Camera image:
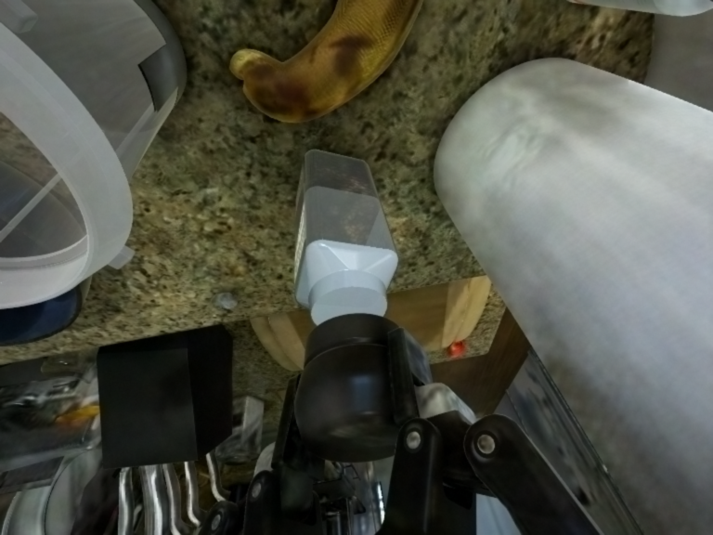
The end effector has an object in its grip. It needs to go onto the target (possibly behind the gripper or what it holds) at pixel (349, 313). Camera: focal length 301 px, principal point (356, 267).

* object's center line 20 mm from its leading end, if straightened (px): (362, 385)
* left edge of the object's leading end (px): (306, 350)
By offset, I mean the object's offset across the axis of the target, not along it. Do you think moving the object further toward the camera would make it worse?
Yes
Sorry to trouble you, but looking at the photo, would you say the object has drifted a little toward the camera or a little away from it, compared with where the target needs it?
toward
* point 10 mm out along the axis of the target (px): (351, 328)
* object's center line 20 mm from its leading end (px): (359, 384)
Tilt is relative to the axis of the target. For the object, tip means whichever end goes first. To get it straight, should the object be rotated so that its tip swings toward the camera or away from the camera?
Toward the camera
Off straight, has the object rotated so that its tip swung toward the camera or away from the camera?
Away from the camera
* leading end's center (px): (356, 344)
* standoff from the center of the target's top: 22.2 mm
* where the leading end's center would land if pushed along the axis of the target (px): (350, 307)
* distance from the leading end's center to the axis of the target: 4.5 mm
